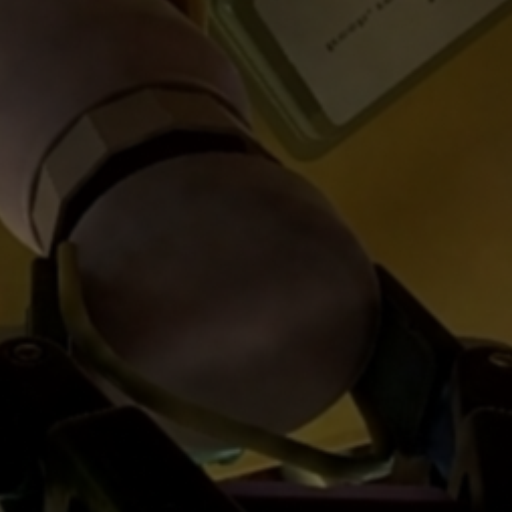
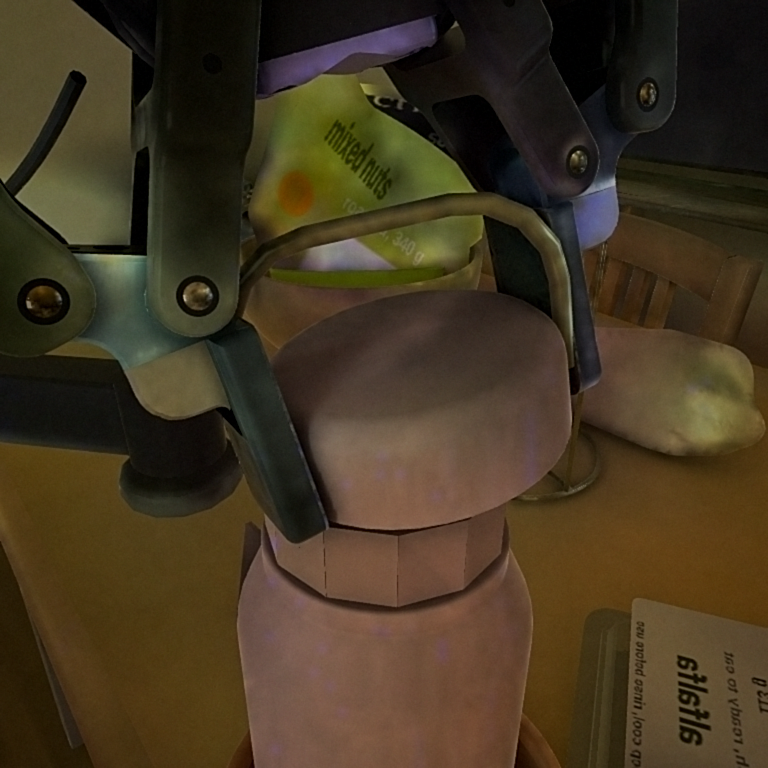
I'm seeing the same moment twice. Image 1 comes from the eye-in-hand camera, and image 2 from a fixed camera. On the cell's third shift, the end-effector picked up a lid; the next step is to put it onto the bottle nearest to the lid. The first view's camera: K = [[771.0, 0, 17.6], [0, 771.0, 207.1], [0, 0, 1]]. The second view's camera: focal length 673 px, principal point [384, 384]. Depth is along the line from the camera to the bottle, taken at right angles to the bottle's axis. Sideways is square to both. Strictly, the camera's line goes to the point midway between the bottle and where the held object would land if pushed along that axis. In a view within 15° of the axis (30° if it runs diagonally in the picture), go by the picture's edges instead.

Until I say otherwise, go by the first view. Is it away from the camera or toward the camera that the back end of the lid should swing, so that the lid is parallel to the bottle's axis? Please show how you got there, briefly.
Leading end at [202, 283]
30 mm back along its center line: [234, 380]
If it were straight, that would be at [266, 386]
The difference has a component of 18.3 px toward the camera
At about 3.91 px/mm, that's 18.3 / 3.91 = 4.7 mm
Its back end leans asin(4.7 / 30) = 9° that way, so its leading end points away from the camera
=> Away
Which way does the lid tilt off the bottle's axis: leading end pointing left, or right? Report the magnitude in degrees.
8 degrees right
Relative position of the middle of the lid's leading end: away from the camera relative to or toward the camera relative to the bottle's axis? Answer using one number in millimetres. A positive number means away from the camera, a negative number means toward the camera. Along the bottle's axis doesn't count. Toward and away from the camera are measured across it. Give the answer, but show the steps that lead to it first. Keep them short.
The first view: leading end at [202, 283], bottle at [172, 237]
The second view: leading end at [420, 430], bottle at [385, 454]
Let g be the gap along the axis, d the offset away from the first view's camera, and s the offset to the right in the first view
s ≈ 0.2 mm
In the first view it looks 11.2 mm out along the axis: 0.63 g + 0.77 d = 11.2
In the second view it looks 4.9 mm out along the axis: 0.84 g - 0.26 d + 0.48 s = 4.9
Solving: g = 8.2 mm, d = 7.9 mm
=> +7.9
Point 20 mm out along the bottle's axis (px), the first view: [208, 295]
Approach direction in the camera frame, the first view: [-0.17, -0.51, 0.84]
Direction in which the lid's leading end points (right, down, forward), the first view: [0.03, -0.46, 0.89]
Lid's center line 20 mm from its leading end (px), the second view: [402, 343]
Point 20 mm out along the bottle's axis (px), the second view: [386, 370]
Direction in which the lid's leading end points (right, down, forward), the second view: [0.19, 0.86, 0.48]
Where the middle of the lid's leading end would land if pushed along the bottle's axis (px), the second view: [419, 464]
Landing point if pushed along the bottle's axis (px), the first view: [188, 261]
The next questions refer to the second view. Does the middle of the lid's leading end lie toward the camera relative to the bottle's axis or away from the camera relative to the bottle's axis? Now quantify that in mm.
3.4 mm toward
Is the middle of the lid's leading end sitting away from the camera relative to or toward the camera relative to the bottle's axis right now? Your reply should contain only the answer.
Toward
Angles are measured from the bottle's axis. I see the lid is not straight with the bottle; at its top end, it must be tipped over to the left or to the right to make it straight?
It must be tipped to the right.
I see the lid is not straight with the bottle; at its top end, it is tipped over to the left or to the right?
It is tipped to the left.
